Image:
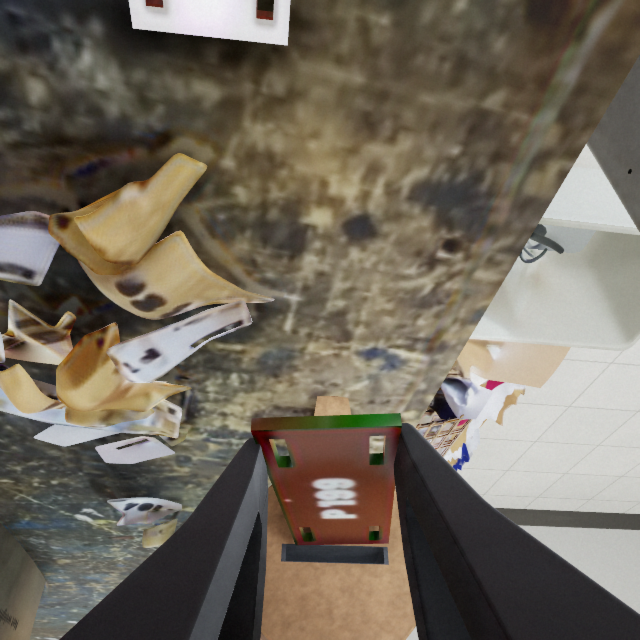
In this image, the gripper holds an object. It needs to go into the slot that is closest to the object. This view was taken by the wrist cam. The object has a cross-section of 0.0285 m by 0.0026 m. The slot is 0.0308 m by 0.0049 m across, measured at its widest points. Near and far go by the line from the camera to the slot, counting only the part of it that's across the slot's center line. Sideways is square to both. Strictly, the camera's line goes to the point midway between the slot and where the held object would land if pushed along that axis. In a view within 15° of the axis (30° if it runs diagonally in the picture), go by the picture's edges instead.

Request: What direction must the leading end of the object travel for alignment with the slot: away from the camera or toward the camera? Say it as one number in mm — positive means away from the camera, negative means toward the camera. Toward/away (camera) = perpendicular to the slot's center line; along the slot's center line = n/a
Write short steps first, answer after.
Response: Leading end at [341, 540], slot at [335, 554]
Gap along the axis ≈ 5.4 mm
Pushed straight in, it lands at [339, 545]
Its miss has a component of 9.6 px away from the camera
Scale that way ≈ 3.24 px/mm
Offset = 9.6 / 3.24 = 3.0 mm
So: -3.0

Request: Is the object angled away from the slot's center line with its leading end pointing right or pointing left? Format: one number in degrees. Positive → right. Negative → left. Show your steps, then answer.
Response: Leading end at [341, 540]
50 mm back along its center line: [333, 480]
If it were straight, that would be at [366, 470]
The difference has a component of 28.0 px left
At about 4.3 px/mm, that's 28.0 / 4.3 = 6.5 mm
Its tail end leans asin(6.5 / 50) = 7° that way, so its leading end points right
So: 7

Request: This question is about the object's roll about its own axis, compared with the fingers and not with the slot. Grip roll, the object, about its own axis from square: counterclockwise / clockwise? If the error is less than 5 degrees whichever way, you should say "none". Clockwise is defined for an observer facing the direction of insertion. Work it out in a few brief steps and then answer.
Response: Across its leading end, its midline runs from [295, 541] to [388, 539]
Square in the fingers, that would run from [295, 542] to [388, 537]
So it's rolled about 2° clockwise
So: none

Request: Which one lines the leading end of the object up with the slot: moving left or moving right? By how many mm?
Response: left, 0.5 mm

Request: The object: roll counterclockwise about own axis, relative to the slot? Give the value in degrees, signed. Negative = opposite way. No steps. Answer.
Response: 0

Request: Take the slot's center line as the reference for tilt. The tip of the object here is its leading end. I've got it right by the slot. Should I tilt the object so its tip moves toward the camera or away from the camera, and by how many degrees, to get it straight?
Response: Tip toward the camera, 6°

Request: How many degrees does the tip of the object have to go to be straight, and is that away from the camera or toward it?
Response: 6°, toward the camera

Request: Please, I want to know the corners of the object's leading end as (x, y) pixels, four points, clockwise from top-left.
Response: [295, 536], [388, 534], [388, 543], [295, 545]

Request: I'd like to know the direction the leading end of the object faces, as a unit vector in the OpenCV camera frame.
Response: [0.07, 0.61, 0.79]
